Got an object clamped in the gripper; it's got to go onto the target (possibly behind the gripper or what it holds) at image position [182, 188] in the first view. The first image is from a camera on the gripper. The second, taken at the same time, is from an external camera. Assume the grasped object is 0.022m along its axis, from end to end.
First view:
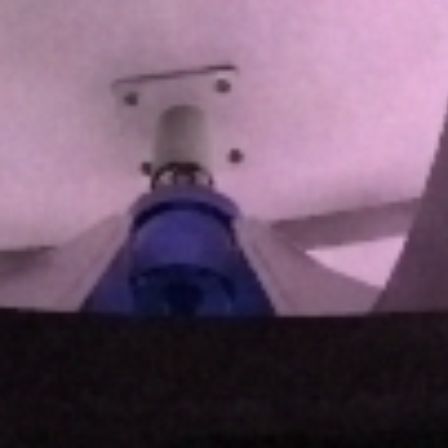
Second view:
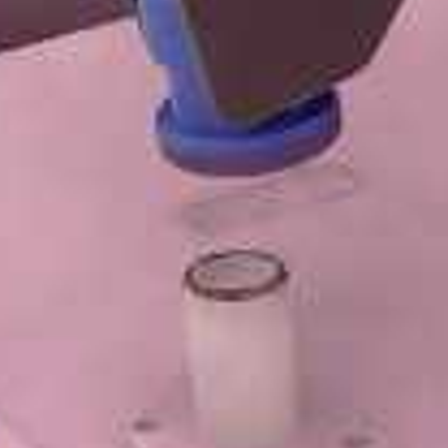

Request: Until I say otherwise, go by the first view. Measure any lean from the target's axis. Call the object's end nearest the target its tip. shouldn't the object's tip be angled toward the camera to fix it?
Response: no
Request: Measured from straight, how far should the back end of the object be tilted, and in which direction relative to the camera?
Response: 4°, toward the camera
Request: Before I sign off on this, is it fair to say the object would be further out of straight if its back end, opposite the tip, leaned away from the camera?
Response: Yes
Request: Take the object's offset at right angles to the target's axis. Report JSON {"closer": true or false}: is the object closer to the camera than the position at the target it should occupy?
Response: {"closer": true}
